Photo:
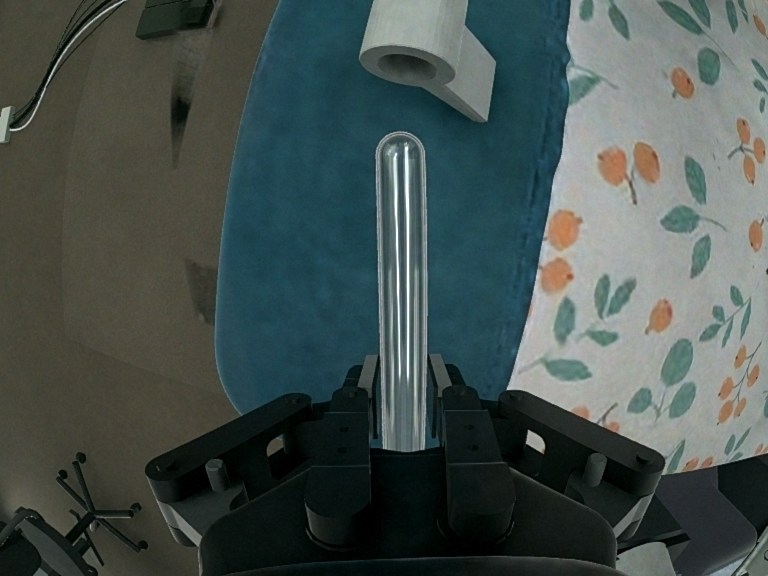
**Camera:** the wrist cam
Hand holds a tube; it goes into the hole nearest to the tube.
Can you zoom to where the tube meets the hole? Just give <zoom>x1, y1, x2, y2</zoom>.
<zoom>240, 0, 570, 330</zoom>
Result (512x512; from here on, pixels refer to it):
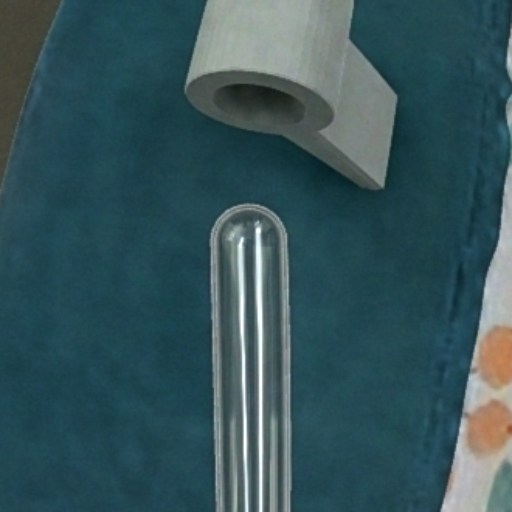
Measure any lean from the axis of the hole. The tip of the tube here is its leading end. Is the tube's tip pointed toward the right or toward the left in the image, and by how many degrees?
Toward the left, 12.0°
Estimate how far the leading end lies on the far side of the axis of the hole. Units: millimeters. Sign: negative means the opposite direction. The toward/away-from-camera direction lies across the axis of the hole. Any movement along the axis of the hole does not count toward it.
7.4
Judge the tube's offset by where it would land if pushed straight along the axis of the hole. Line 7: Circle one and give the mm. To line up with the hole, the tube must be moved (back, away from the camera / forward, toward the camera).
Forward, toward the camera, 7.4 mm
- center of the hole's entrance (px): (259, 105)
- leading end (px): (247, 205)
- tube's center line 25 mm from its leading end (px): (250, 299)
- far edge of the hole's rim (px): (256, 122)
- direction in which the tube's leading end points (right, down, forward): [-0.02, -0.99, -0.17]
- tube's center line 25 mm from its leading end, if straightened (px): (229, 297)
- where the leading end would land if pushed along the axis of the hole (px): (265, 117)
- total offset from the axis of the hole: 7.8 mm
